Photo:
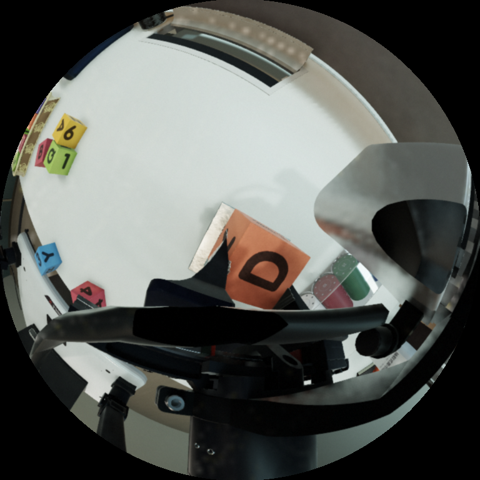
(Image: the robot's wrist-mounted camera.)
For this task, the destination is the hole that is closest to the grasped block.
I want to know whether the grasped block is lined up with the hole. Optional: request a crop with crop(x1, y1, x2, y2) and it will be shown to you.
crop(140, 160, 330, 350)
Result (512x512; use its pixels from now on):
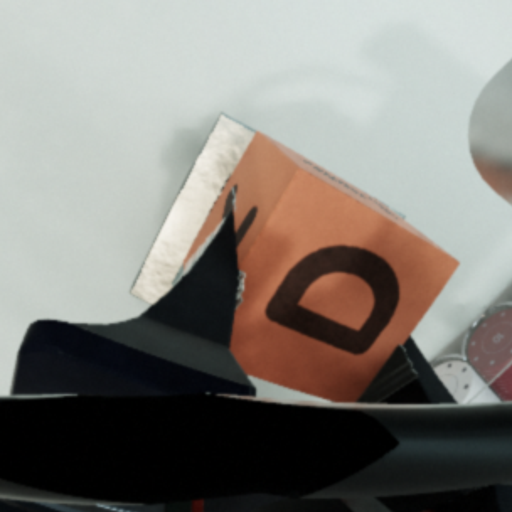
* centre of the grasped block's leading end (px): (284, 230)
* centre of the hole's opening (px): (259, 261)
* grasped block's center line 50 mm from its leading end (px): (331, 307)
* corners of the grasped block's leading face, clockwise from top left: (257, 129), (380, 201), (306, 314), (182, 261)
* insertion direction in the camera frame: [-0.03, -0.18, 0.98]
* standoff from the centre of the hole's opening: 22.6 mm
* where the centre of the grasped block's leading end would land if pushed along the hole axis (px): (280, 218)
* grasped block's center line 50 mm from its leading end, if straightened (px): (297, 278)
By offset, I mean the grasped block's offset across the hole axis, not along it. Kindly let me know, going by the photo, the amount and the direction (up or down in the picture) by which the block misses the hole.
Up, 17.0 mm
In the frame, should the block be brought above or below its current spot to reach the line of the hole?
Below
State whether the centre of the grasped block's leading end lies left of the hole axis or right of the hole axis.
right
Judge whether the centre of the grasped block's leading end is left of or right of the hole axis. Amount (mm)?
right, 8.1 mm
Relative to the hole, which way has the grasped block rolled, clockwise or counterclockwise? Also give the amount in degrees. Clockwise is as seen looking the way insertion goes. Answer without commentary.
clockwise, 0.9 deg
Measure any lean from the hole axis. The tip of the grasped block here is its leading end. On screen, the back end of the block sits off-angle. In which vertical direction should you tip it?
Up
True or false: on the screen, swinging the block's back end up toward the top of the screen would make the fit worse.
False
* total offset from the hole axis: 18.8 mm
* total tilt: 13.3 deg
